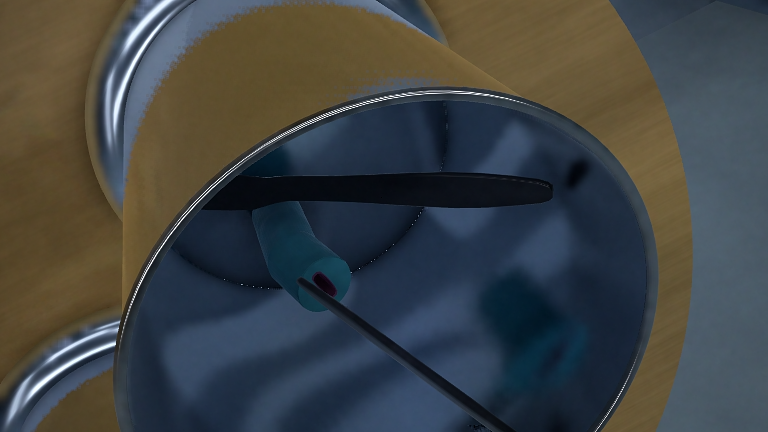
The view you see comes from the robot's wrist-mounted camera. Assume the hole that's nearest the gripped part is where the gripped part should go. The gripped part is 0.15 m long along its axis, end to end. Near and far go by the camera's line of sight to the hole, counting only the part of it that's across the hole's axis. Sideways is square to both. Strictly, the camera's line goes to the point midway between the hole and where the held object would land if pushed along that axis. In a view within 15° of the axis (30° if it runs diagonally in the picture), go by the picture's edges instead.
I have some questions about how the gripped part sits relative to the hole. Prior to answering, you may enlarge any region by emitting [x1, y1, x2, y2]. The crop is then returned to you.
[180, 180, 380, 380]
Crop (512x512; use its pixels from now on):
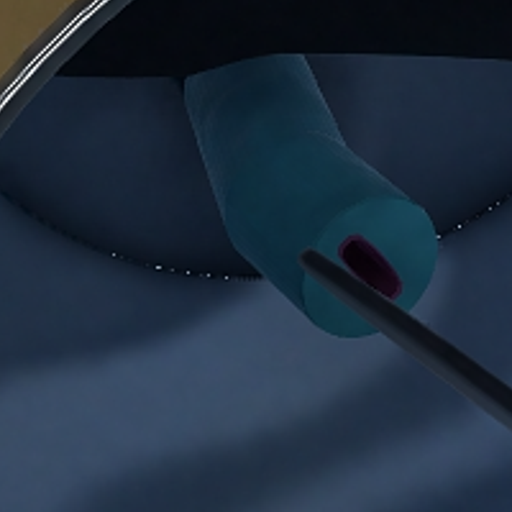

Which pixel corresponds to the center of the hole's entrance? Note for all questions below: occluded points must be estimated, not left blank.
(371, 268)

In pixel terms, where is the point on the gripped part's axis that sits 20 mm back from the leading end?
(402, 328)

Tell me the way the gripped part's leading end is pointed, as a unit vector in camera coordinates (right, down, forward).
[-0.59, -0.31, 0.74]

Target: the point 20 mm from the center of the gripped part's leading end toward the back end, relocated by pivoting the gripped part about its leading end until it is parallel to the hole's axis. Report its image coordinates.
(396, 340)

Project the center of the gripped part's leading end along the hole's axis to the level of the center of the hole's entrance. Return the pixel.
(272, 226)

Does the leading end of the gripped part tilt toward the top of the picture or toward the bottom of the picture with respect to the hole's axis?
Down

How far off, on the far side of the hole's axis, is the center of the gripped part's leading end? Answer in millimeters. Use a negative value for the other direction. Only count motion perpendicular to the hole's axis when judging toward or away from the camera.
-17.2

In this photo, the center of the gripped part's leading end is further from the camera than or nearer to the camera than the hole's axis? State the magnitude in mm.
Nearer, 17.2 mm
